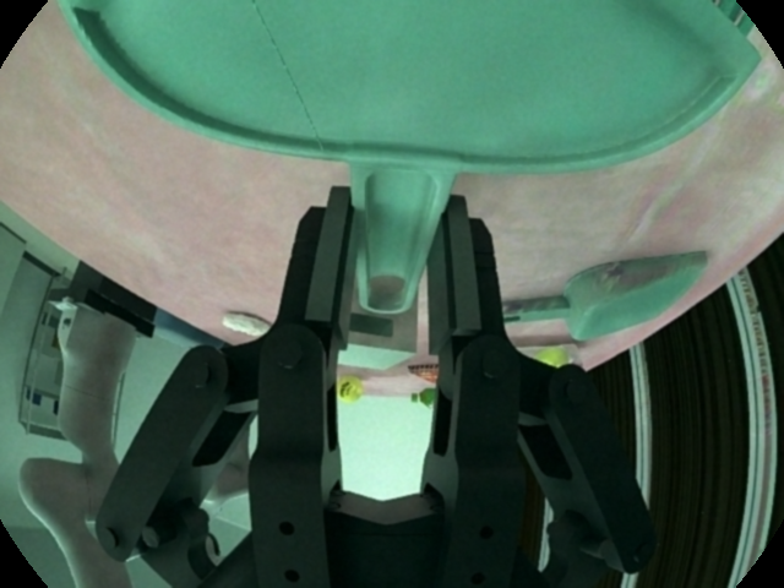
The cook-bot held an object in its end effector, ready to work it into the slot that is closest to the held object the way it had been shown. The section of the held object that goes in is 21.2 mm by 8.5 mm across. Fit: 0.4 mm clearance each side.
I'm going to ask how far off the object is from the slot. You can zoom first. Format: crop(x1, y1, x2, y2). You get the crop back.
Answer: crop(300, 150, 560, 410)
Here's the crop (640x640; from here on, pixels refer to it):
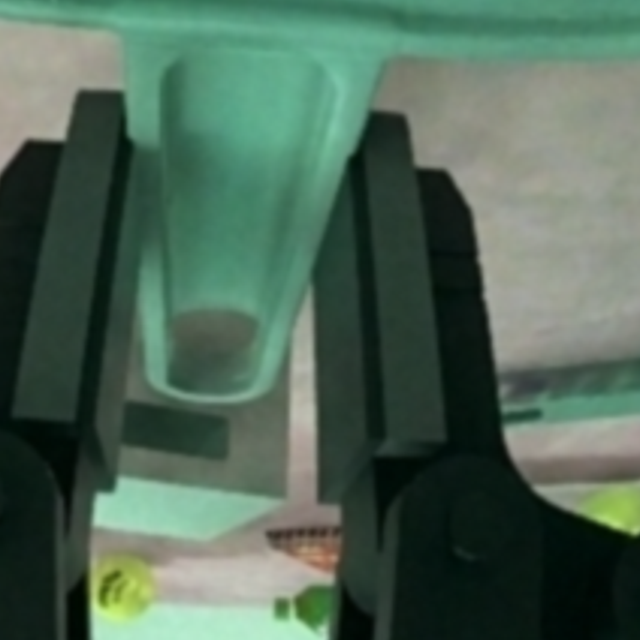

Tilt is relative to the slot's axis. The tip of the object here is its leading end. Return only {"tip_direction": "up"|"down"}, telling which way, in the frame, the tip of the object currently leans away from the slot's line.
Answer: {"tip_direction": "down"}

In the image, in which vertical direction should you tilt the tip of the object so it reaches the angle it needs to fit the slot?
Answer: Up

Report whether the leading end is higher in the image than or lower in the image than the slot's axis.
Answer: Higher

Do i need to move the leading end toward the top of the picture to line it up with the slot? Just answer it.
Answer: No

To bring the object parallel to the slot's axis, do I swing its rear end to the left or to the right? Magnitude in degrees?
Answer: 15° right

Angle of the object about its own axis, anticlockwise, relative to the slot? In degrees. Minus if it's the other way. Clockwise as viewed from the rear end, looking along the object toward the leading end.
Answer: 1

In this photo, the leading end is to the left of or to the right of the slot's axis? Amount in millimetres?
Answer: 0.2 mm right

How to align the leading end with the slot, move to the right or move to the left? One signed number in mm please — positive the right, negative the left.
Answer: -0.2

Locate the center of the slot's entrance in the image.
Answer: [176, 430]

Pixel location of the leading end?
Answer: [209, 381]

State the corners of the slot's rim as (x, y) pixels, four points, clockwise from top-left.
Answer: [123, 399], [230, 417], [227, 461], [118, 444]

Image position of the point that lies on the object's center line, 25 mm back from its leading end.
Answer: [217, 315]

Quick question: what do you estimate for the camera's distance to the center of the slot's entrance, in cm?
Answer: 15.1 cm

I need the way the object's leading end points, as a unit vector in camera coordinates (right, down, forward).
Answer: [-0.07, 0.42, 0.91]

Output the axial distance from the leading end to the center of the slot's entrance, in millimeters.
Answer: 20.3

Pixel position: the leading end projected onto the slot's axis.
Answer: [207, 398]

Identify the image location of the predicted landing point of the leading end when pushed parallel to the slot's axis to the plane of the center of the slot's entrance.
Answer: [177, 416]
